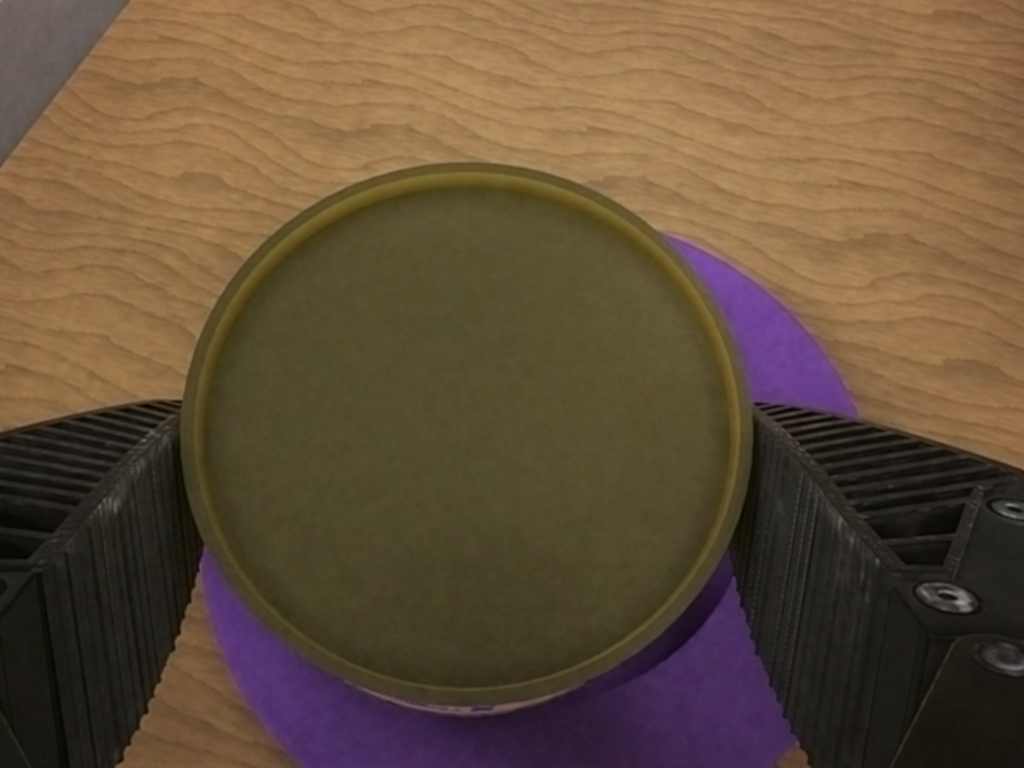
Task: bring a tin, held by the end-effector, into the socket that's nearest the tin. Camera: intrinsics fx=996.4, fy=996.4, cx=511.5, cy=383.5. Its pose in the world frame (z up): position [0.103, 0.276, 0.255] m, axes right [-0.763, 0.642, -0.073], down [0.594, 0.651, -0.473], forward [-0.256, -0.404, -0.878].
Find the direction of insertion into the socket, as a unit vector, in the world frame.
[0.00, 0.00, -1.00]

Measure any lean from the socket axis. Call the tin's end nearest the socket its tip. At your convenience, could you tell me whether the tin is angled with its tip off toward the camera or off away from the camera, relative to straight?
Away

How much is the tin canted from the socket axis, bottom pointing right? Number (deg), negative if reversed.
-4.9

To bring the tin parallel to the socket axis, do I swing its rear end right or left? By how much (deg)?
Left, 4.9 deg

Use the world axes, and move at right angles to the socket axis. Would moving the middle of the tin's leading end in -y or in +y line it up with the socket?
+y

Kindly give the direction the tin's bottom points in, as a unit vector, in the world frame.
[0.00, -0.18, -0.98]

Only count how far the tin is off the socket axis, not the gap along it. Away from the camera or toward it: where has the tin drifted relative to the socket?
Toward it

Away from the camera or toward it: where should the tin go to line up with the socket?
Away from it

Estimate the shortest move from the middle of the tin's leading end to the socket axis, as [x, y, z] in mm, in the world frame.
[-10.8, 2.6, 0.0]
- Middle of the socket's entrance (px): (532,481)
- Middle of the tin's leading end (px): (469,483)
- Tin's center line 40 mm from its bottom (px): (470,407)
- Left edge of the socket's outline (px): (321,527)
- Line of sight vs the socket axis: 22.9 deg
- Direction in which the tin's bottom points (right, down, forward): [-0.04, 0.34, 0.94]
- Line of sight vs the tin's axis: 14.4 deg
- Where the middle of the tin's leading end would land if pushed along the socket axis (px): (476,509)
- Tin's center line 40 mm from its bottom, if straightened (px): (436,368)
